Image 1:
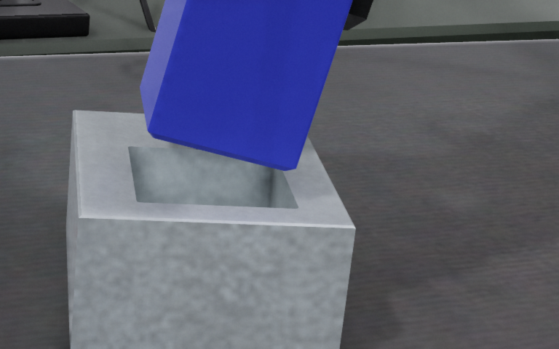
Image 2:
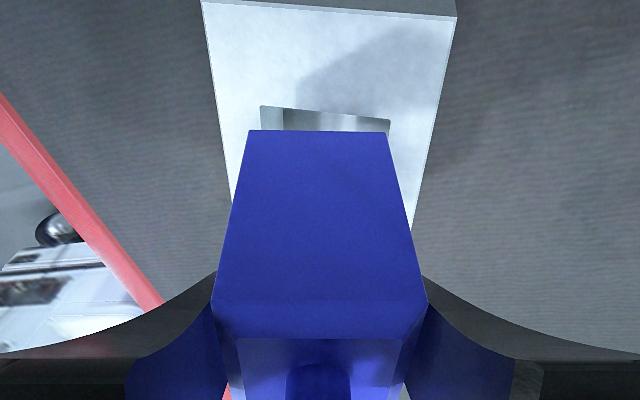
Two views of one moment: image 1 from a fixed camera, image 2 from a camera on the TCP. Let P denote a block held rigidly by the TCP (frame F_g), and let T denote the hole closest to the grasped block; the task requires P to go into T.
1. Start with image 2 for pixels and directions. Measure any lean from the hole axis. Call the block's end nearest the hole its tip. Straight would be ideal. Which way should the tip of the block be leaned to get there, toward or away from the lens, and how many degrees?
Toward the lens, 3°
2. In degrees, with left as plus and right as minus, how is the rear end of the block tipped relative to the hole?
-11°
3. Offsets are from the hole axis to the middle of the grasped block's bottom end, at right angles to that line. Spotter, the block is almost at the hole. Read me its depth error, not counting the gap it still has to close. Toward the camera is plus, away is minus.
+3 mm
